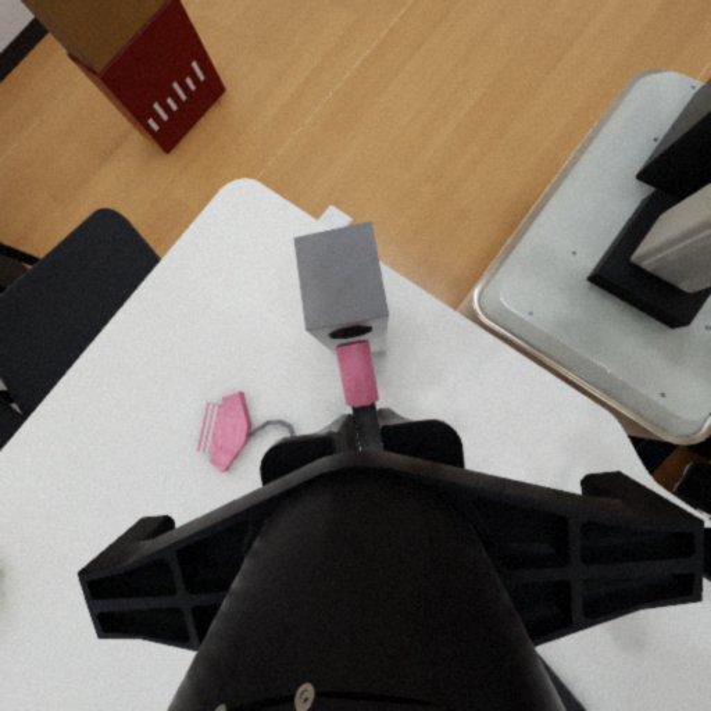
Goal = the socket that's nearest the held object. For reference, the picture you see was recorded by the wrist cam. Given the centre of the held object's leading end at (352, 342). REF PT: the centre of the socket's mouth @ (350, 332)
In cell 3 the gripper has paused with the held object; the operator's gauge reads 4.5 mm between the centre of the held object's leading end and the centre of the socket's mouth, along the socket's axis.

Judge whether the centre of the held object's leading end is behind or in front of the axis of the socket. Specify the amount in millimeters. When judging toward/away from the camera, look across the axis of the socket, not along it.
Can't tell exactly from this view: somewhere between 1.0 mm in front and 12.0 mm behind. I'd look again from closer, or from another side.

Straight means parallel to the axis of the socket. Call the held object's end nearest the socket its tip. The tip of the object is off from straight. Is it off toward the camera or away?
toward

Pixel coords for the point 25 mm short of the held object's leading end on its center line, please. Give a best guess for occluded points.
(359, 385)

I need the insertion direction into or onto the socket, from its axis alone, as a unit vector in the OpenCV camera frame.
[-0.16, -0.97, 0.16]

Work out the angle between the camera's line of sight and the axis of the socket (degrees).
76

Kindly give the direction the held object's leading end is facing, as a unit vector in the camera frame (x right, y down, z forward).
[-0.18, -0.98, -0.12]

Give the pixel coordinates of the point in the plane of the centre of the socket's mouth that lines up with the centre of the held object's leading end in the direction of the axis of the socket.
(350, 334)

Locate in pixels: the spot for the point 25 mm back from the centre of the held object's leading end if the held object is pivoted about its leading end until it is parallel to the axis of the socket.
(359, 386)
